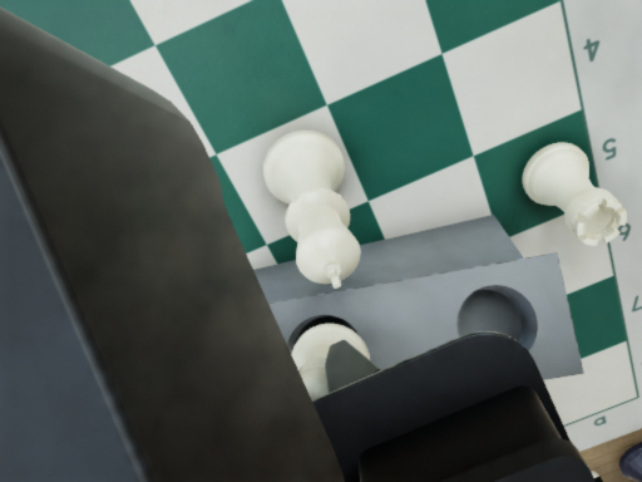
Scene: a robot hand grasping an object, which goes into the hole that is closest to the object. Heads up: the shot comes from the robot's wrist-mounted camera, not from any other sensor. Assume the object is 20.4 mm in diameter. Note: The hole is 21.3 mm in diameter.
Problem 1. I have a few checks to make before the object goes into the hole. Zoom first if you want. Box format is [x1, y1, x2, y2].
[240, 290, 420, 470]
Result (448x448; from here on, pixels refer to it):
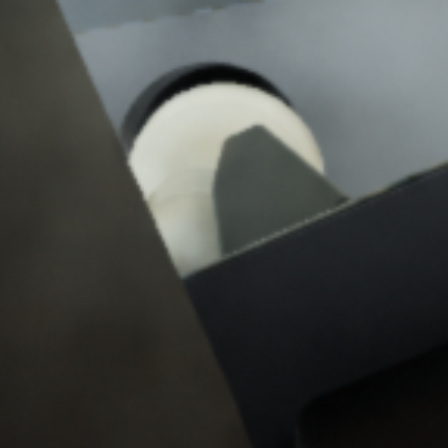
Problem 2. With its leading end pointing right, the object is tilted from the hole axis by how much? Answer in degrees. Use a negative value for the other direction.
+3
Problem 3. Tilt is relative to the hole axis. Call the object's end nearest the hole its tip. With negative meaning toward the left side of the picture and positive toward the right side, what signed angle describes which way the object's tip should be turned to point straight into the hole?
-3°
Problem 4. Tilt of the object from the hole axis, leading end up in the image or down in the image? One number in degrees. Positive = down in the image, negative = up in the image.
-12
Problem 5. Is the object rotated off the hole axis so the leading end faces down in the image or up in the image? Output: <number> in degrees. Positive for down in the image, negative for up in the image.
-12
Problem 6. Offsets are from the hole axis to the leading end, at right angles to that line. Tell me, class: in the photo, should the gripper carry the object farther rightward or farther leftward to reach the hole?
It should carry it farther leftward.
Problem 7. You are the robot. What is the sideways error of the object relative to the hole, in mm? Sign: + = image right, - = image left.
+2.2 mm
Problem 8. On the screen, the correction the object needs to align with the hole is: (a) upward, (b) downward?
(a) upward
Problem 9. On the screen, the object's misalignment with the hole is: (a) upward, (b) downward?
(b) downward
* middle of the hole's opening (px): (211, 160)
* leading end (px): (227, 178)
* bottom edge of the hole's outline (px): (211, 260)
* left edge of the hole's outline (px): (114, 160)
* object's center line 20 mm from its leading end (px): (203, 234)
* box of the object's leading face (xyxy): [131, 81, 325, 274]
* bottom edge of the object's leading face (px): (230, 274)
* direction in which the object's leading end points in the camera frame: [0.12, -0.09, 0.99]
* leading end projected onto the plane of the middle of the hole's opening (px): (231, 175)
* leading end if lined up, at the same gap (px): (207, 163)
